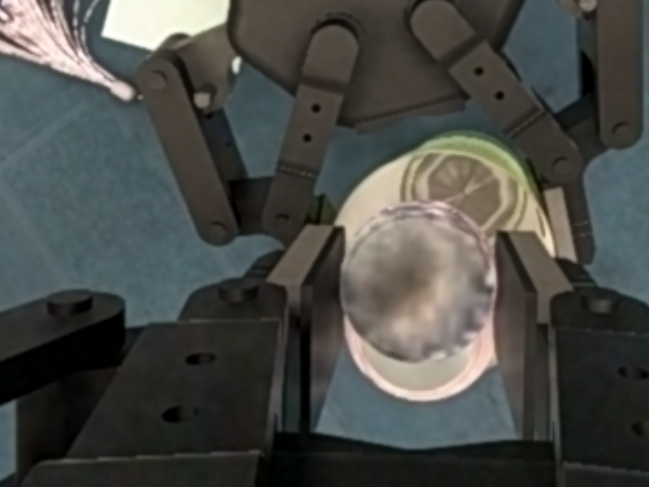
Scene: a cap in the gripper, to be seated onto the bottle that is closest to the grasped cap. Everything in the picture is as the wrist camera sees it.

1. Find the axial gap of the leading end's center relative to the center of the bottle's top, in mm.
5.3 mm

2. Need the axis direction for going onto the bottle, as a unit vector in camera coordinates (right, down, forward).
[0.07, -0.03, 1.00]

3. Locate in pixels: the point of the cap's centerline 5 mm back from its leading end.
(420, 283)

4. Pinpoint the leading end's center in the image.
(420, 275)

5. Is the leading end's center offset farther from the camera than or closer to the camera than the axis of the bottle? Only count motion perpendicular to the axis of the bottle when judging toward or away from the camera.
closer

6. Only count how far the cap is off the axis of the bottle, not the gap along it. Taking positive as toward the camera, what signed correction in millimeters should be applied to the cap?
-13.4 mm

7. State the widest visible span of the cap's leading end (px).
154 px

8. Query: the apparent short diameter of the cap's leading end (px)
150 px

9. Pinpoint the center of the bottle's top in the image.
(417, 336)

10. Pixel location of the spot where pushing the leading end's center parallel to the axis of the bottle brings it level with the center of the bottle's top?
(421, 267)

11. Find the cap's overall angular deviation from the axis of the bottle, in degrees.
2 deg

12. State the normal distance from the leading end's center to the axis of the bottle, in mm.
13.4 mm
